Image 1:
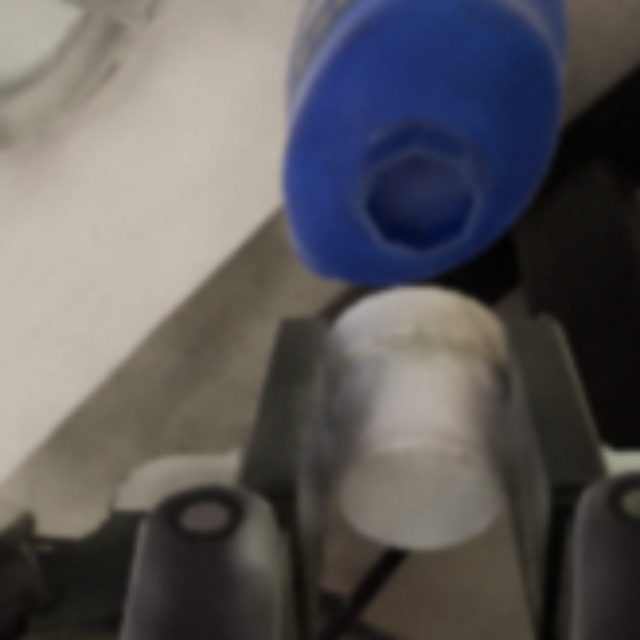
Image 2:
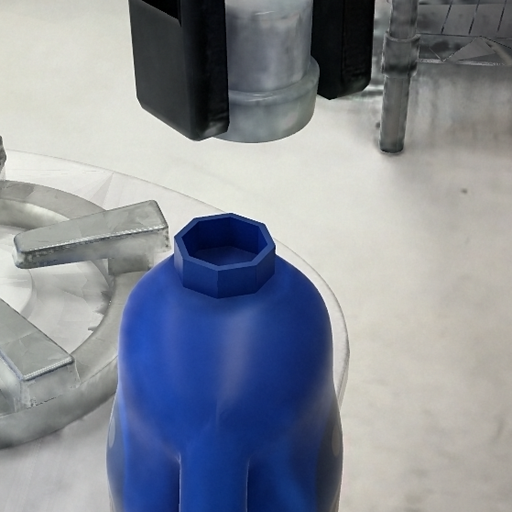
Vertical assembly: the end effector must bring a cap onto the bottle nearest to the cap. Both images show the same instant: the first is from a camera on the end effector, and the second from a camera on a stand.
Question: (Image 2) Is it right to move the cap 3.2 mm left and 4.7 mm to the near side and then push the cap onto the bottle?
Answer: Not yet. That move goes the wrong way. Swing the cap's back end 4° left and 5° to the far side, pivoting on its leading end. Shift the cap 3.2 mm left and 4.7 mm to the far side. Then slide it straight on.
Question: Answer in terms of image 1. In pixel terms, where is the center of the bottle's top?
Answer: (419, 204)
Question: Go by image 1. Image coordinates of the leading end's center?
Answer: (418, 360)
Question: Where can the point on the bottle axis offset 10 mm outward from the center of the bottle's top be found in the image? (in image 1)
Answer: (418, 236)
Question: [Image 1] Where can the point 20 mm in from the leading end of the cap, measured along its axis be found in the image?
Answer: (419, 479)
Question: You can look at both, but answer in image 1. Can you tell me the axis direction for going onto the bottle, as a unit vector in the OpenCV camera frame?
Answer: [-0.06, -0.48, 0.88]
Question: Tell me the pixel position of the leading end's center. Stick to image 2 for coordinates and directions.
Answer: (243, 105)
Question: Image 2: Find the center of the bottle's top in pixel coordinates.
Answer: (224, 240)
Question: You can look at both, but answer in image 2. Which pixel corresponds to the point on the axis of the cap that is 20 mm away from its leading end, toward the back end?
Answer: (254, 5)
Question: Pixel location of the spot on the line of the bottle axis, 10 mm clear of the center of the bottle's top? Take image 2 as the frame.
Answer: (224, 196)
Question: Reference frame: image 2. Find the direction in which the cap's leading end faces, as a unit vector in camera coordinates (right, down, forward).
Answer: [-0.02, 0.76, 0.65]
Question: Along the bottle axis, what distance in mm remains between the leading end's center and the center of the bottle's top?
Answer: 32.1 mm
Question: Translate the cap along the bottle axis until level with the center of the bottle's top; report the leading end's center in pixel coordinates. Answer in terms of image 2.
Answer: (241, 254)
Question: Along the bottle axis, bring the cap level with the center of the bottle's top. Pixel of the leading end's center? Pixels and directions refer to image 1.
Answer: (420, 237)
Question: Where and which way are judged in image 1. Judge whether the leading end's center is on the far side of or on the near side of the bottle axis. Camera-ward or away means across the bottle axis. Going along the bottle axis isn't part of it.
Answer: far side
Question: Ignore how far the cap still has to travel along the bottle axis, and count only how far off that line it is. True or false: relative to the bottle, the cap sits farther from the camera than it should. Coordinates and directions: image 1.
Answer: True
